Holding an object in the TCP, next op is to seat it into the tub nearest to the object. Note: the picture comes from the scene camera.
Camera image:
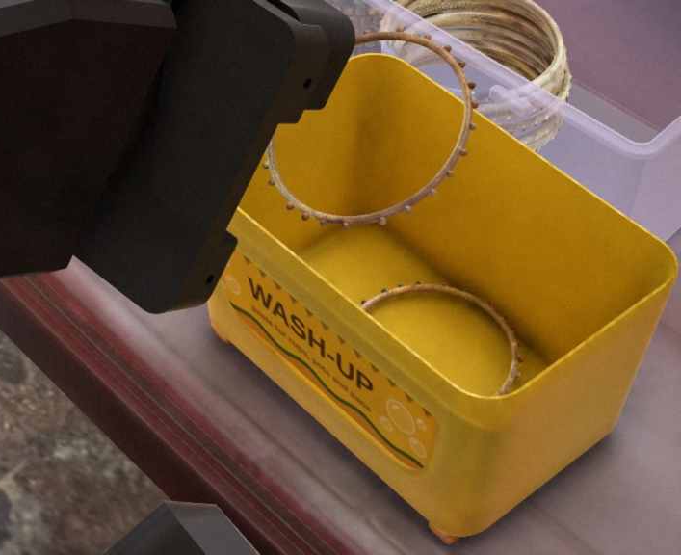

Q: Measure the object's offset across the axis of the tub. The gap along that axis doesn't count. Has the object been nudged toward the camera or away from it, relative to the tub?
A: Toward it
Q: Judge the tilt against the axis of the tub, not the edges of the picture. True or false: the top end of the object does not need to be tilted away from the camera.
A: False
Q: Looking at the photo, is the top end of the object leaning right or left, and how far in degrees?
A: Left, 22°
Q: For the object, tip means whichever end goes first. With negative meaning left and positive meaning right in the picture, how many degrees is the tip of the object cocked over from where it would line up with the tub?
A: 22°
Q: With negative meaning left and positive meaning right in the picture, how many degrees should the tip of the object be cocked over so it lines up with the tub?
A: -22°
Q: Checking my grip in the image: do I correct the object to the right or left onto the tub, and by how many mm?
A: Right, 17.1 mm
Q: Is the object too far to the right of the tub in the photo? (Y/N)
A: N
